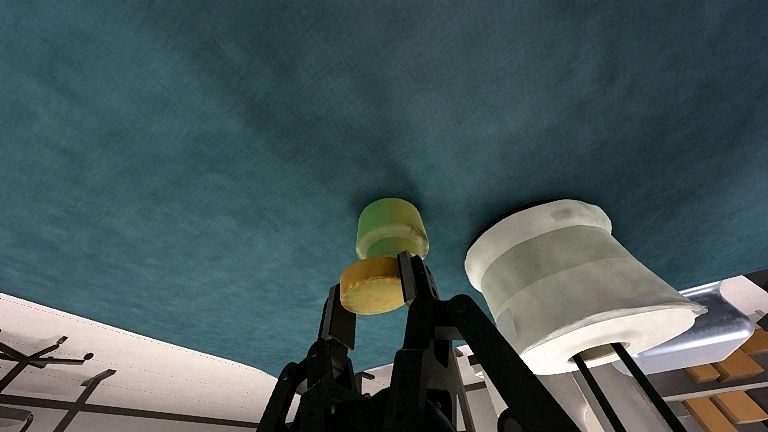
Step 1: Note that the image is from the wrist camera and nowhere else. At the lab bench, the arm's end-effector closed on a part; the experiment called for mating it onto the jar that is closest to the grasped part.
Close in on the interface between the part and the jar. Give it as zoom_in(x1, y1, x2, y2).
zoom_in(290, 190, 460, 360)
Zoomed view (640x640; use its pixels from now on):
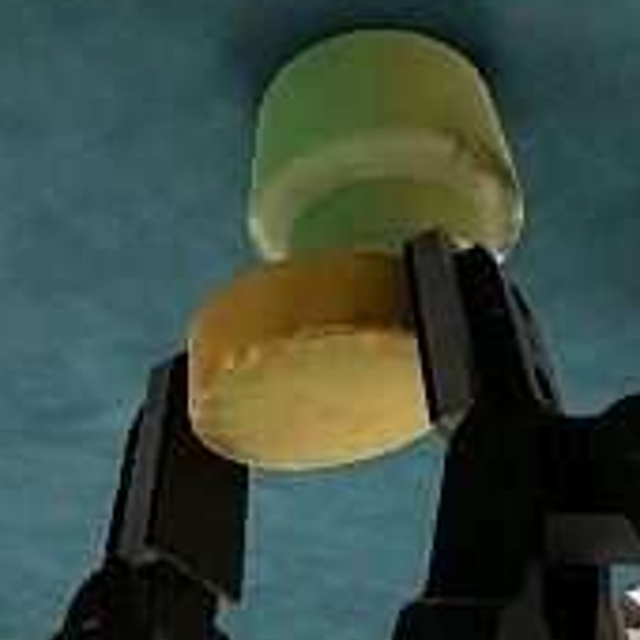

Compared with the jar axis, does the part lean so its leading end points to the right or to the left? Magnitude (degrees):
6° left

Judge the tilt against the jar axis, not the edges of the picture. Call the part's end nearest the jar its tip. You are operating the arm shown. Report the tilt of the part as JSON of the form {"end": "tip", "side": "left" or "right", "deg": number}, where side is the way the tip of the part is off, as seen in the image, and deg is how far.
{"end": "tip", "side": "left", "deg": 6}

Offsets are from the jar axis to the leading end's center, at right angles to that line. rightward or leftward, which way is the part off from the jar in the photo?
leftward

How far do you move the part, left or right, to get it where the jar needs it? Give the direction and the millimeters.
13.9 mm right

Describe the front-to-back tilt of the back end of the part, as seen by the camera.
Leaning away from the camera

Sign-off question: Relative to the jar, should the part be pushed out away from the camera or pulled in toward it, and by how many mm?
Out away from the camera, 8.2 mm

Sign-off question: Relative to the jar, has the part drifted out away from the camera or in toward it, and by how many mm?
In toward the camera, 8.2 mm
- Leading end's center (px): (321, 329)
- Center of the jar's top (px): (393, 298)
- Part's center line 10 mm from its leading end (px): (329, 380)
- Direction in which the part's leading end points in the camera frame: [-0.16, -0.68, 0.71]
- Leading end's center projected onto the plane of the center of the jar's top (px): (319, 277)
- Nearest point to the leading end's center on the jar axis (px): (398, 349)
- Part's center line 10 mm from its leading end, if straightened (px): (322, 379)
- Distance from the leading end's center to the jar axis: 16.1 mm
